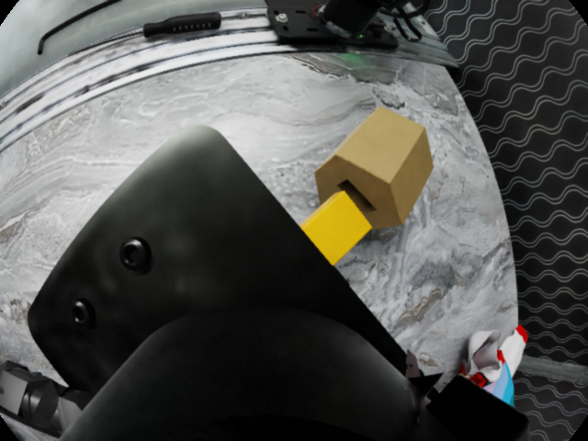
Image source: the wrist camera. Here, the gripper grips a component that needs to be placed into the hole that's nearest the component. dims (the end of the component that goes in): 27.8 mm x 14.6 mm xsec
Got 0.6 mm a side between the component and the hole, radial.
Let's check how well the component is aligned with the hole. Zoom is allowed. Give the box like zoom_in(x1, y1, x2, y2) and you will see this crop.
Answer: zoom_in(300, 120, 440, 260)
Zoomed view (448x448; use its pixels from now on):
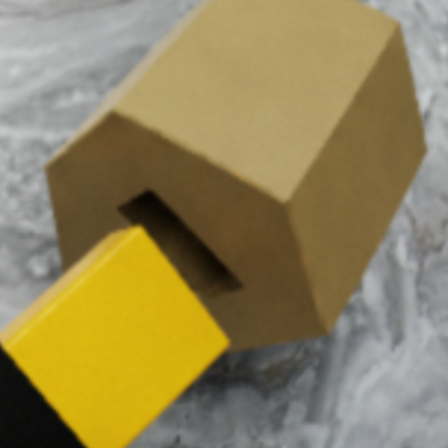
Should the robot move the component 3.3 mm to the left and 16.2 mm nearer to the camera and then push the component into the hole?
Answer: Not yet. That move goes the wrong way. Tilt the component's tail end 9° to the right and 7° nearer to the camera, pivoting on its leading end. Move the component 3.3 mm to the left and 16.2 mm further from the camera. Then push it straight in.
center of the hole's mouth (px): [179, 246]
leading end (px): [171, 286]
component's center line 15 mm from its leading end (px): [114, 340]
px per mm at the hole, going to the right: 4.7
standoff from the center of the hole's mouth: 17.1 mm
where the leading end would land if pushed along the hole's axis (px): [217, 223]
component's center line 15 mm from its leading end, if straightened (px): [126, 346]
